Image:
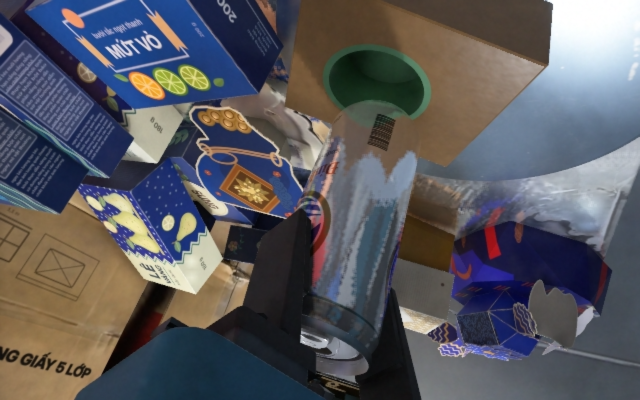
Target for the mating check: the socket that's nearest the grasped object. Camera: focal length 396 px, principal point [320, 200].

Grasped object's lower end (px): [377, 131]
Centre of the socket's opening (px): [375, 89]
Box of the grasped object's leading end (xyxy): [339, 98, 417, 160]
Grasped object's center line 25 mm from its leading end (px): [368, 160]
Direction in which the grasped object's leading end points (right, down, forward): [0.29, -0.74, 0.60]
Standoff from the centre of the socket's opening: 14 mm
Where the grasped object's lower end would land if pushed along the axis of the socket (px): [382, 113]
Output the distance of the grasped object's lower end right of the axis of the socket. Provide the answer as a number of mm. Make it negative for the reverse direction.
9
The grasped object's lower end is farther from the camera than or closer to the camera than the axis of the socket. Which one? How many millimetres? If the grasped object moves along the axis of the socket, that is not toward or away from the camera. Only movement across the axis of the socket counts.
19 mm farther
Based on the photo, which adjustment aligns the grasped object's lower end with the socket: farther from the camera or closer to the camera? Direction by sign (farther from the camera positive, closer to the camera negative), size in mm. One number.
-19
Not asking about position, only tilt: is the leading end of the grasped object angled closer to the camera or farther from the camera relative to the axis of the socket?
Farther
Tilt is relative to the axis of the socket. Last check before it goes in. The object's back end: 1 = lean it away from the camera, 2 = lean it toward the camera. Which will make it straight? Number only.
1
